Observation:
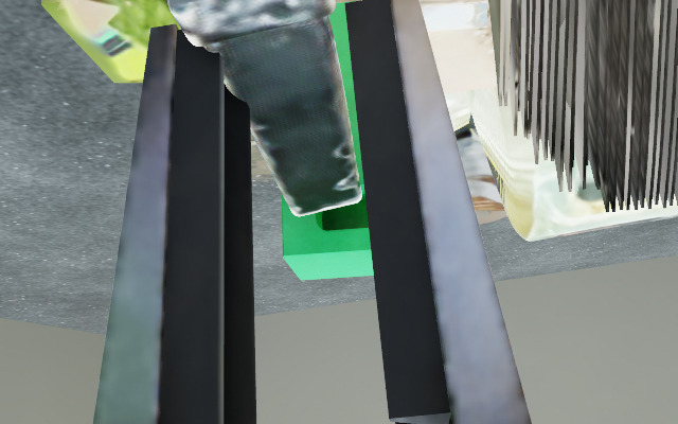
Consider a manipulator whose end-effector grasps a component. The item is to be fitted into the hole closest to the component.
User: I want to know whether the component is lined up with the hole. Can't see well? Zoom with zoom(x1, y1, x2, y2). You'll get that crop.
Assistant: zoom(200, 50, 480, 330)
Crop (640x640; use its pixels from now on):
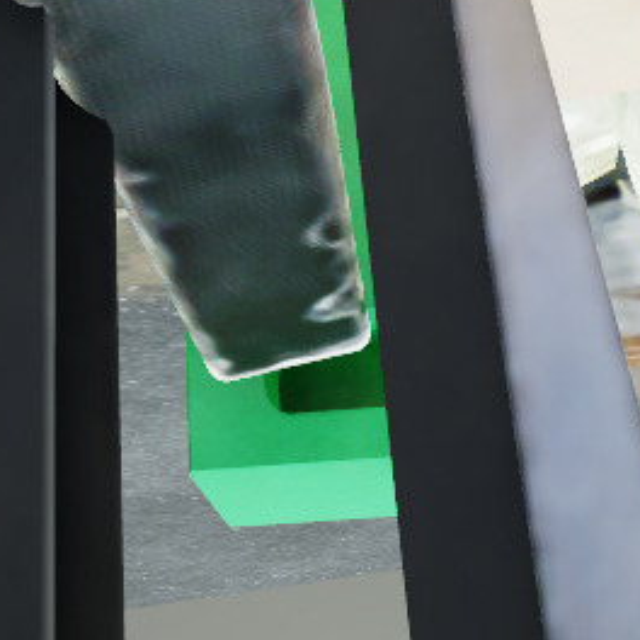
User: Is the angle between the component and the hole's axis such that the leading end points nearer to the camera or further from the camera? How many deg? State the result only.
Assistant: 1° nearer
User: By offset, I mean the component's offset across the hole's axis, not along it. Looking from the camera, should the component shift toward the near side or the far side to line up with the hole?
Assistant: Near side
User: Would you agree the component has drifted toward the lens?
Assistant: No
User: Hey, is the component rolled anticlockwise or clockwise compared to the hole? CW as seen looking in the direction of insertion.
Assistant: Anticlockwise
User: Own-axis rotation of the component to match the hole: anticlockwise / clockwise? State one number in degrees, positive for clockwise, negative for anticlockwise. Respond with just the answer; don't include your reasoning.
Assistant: 10
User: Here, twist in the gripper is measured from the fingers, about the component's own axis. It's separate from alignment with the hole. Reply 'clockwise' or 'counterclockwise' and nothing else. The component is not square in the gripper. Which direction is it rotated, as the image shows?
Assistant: counterclockwise
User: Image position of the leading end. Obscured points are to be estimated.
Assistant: (289, 343)
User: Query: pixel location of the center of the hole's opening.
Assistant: (366, 357)
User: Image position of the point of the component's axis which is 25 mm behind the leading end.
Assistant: (263, 269)
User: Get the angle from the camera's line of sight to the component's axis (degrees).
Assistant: 21
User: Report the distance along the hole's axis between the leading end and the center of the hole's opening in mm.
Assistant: 2.4 mm
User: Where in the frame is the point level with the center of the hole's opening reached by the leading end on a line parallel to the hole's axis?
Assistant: (291, 349)
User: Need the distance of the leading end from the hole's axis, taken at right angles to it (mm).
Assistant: 10.0
